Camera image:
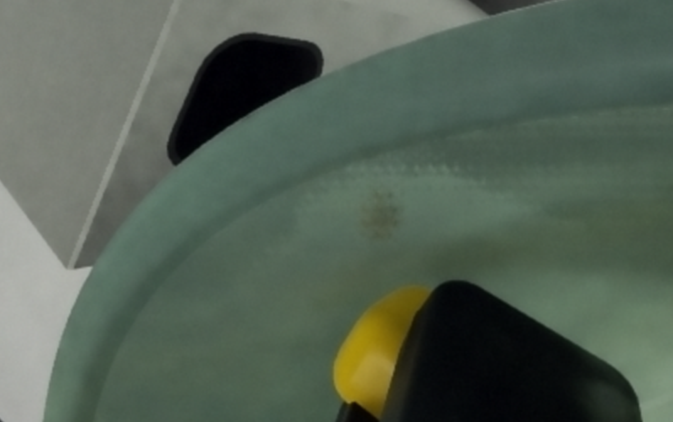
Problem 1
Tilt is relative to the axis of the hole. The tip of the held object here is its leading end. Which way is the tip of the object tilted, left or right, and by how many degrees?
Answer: Left, 6 degrees
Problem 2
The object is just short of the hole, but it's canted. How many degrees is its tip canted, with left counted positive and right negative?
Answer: +6°
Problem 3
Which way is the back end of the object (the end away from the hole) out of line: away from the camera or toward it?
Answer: Away from the camera
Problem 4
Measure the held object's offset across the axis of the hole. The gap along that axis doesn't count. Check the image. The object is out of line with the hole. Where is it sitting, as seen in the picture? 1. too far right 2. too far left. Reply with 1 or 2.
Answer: 2
